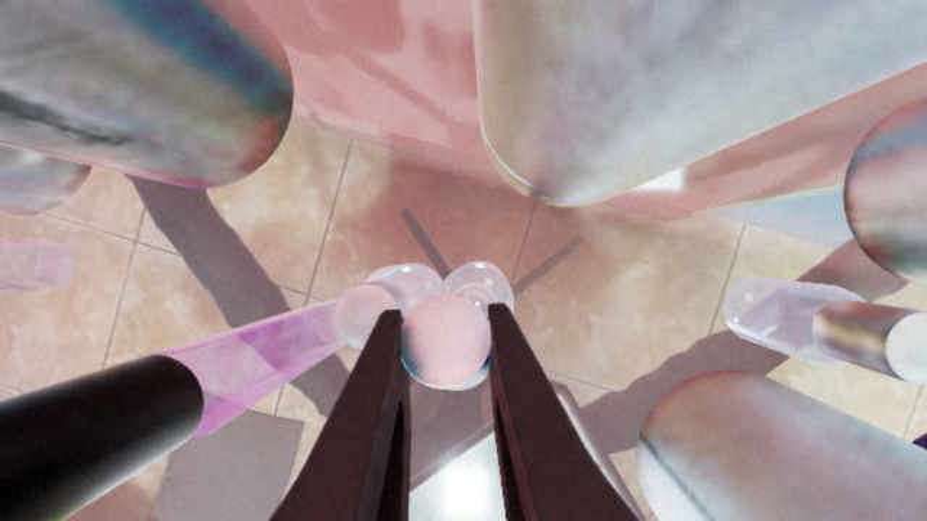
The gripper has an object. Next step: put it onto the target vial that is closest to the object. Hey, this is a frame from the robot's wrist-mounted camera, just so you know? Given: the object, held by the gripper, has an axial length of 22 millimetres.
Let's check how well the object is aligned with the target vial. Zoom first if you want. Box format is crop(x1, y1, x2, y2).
crop(380, 250, 620, 490)
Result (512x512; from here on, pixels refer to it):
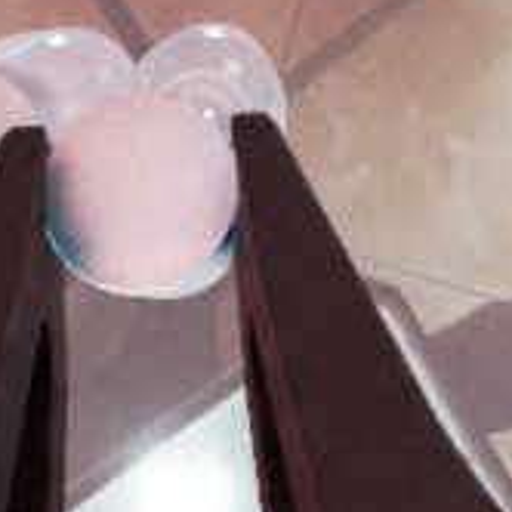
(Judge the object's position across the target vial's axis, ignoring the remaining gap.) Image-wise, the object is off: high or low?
Low
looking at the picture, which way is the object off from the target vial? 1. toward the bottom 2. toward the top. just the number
1
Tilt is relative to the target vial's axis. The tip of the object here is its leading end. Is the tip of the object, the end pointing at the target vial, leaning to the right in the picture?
Yes
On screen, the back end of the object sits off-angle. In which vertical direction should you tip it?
Down
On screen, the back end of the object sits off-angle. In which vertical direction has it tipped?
Up
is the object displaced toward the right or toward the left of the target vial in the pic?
toward the left
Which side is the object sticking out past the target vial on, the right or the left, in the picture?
left
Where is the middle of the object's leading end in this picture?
(166,215)
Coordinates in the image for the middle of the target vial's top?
(199,130)
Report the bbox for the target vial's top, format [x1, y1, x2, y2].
[149, 80, 250, 181]
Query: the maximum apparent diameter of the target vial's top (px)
101 px
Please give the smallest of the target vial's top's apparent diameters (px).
97 px
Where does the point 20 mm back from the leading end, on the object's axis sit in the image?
(140,190)
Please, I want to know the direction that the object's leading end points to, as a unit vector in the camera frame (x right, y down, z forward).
[0.09, 0.31, 0.95]
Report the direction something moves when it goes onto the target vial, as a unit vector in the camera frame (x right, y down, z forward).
[0.06, -0.03, 1.00]
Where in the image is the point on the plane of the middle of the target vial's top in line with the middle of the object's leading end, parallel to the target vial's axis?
(176,182)
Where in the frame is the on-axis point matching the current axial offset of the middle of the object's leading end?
(192,155)
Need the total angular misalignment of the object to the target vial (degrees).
19.9 degrees
